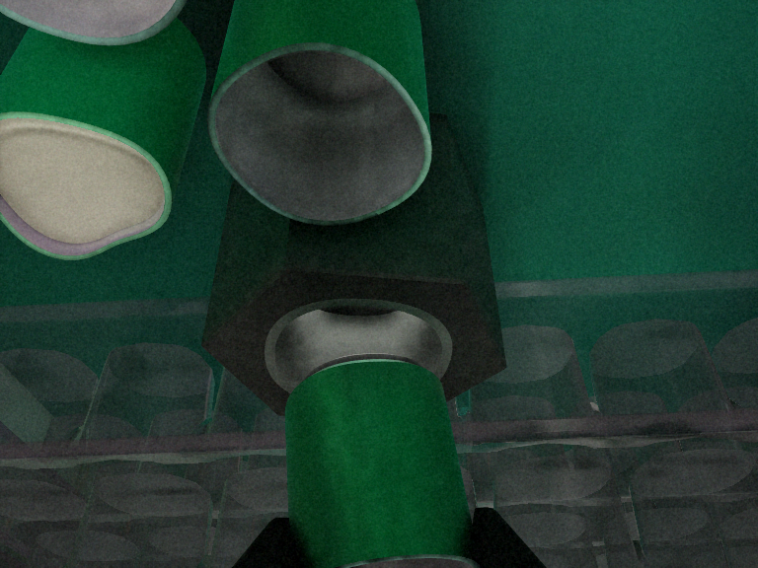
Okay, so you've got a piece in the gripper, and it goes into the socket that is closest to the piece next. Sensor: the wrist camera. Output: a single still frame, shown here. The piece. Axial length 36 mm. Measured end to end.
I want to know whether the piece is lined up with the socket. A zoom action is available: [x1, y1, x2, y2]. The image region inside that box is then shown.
[140, 198, 510, 568]
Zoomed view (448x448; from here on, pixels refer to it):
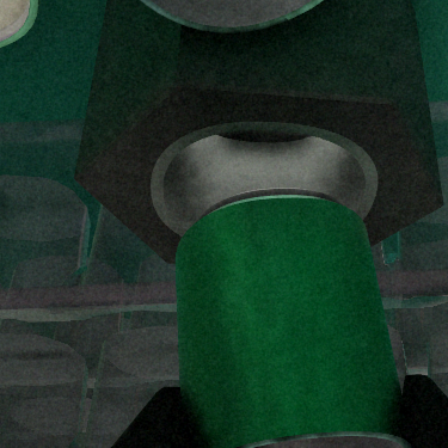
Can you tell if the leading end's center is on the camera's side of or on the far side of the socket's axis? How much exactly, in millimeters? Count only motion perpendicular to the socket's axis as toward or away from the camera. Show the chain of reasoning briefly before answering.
Leading end at (268,230), socket at (263,195)
Gap along the axis ≈ 3.4 mm
Pushed straight in, it lands at (268,211)
Its miss has a component of 16.1 px away from the camera
Scale that way ≈ 3.48 px/mm
Offset = 16.1 / 3.48 = 4.6 mm
Final answer: Far side, 4.6 mm
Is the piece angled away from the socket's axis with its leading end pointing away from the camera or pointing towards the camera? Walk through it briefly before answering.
Leading end at (268,230)
30 mm back along its center line: (293,432)
If it were straight, that would be at (266,436)
The difference has a component of 2.2 px towards the camera
At about 2.38 px/mm, that's 2.2 / 2.38 = 0.9 mm
Its back end leans asin(0.9 / 30) = 2° that way, so its leading end points away from the camera
Final answer: Away
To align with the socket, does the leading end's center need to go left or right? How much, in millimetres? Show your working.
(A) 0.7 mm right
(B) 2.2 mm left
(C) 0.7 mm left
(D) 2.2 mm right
Leading end at (268,230), socket at (263,195)
Gap along the axis ≈ 3.4 mm
Pushed straight in, it lands at (268,211)
Its miss has a component of 4.9 px right
Scale that way ≈ 6.59 px/mm
Offset = 4.9 / 6.59 = 0.7 mm
Final answer: C
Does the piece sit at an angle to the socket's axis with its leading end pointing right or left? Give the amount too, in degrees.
Left, 6°
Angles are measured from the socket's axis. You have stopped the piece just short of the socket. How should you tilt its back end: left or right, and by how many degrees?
Left, 6°
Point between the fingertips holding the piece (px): (293,418)
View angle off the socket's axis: 58°
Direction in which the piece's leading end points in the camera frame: [-0.12, -0.76, 0.64]
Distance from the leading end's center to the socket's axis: 4.7 mm
